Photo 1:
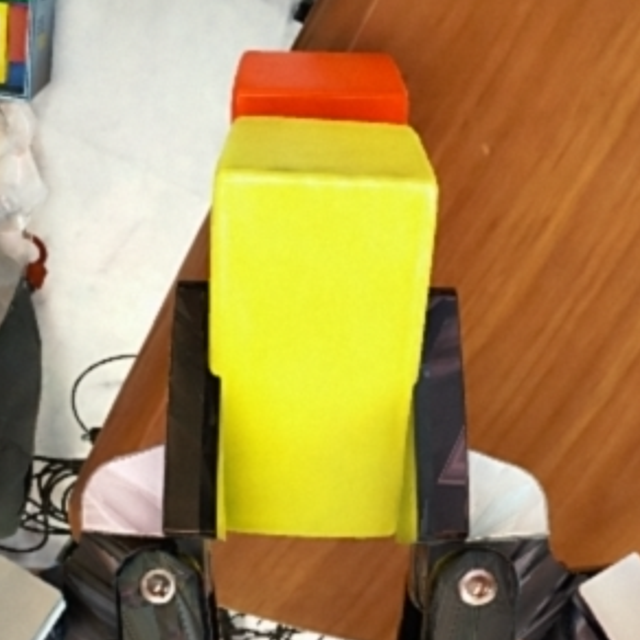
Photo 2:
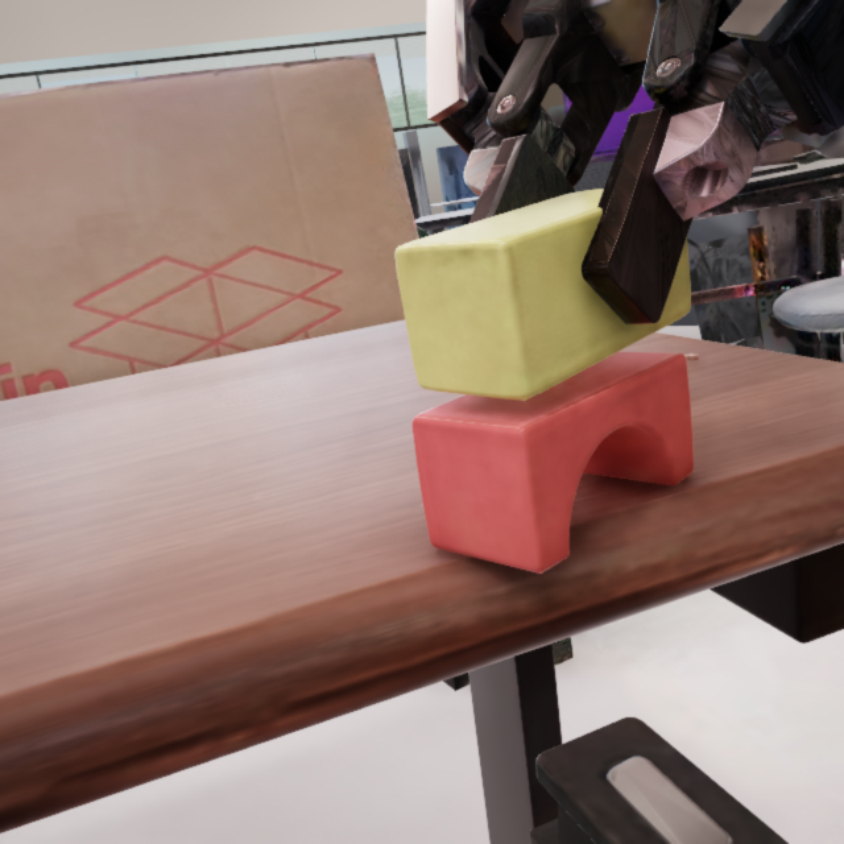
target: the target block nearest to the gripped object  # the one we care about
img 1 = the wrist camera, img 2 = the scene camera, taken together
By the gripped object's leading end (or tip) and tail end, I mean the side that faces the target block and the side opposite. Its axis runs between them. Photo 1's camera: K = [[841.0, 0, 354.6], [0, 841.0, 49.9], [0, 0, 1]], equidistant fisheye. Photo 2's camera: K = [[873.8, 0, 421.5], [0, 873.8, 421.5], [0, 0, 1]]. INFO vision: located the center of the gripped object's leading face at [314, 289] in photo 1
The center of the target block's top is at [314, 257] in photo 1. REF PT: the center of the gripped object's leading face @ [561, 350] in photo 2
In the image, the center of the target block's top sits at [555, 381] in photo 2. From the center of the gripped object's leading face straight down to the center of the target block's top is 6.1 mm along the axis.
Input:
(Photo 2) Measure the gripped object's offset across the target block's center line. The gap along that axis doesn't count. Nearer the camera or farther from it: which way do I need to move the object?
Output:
Nearer the camera.
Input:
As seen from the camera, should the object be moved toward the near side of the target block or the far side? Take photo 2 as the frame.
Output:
near
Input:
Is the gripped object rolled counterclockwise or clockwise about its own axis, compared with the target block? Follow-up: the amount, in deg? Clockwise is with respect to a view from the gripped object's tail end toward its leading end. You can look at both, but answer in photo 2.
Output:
Clockwise, 2°
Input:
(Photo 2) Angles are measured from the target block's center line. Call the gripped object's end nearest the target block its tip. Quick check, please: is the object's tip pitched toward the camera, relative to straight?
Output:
No
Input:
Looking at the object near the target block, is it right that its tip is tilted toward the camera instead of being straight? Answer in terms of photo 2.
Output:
No
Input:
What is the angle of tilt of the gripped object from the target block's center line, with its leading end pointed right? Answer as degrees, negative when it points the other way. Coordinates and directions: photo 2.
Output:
+2
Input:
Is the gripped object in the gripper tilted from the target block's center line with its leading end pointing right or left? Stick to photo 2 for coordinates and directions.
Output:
Right
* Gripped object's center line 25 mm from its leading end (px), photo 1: [315, 365]
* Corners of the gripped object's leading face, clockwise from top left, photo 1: [233, 112], [416, 122], [384, 435], [226, 429]
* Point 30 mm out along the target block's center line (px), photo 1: [319, 353]
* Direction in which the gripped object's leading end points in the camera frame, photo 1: [-0.05, -0.16, 0.98]
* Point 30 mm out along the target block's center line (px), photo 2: [540, 238]
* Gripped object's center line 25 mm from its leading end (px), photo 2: [545, 232]
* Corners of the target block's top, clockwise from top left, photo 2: [407, 416], [577, 348], [689, 350], [525, 428]
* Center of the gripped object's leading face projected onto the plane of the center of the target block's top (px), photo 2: [564, 378]
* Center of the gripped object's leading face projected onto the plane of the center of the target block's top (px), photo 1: [313, 272]
